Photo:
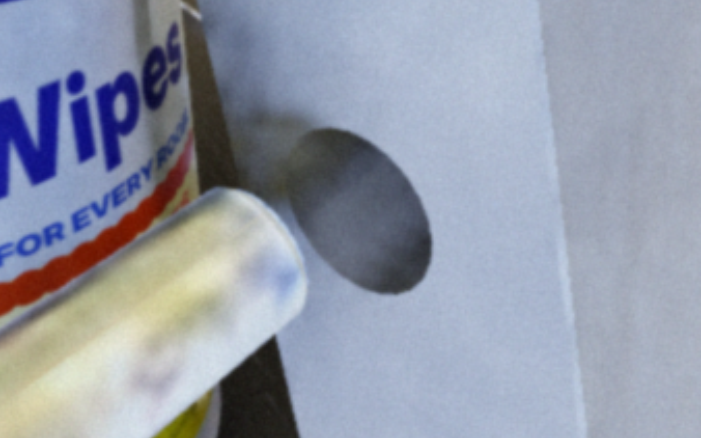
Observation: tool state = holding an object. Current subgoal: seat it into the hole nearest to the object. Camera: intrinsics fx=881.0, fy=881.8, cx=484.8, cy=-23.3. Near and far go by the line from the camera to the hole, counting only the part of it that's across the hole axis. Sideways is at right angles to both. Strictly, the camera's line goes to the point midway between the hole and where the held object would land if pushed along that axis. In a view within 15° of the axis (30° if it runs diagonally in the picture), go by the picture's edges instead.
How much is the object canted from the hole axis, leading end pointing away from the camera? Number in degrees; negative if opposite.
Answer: -7
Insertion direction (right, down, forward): [0.52, -0.32, 0.79]
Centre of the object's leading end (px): (263, 244)
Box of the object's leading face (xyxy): [215, 178, 315, 308]
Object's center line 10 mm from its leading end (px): (146, 332)
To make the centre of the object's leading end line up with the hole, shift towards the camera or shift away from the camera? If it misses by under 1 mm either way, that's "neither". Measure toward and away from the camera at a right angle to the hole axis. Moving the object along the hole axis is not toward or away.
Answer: Away
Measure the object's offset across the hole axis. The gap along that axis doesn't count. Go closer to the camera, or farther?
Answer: Farther.
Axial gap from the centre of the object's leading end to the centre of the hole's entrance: 0.0104 m
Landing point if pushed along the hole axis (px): (353, 175)
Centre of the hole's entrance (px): (355, 212)
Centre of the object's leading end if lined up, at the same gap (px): (268, 284)
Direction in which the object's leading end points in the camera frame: [0.60, -0.37, 0.71]
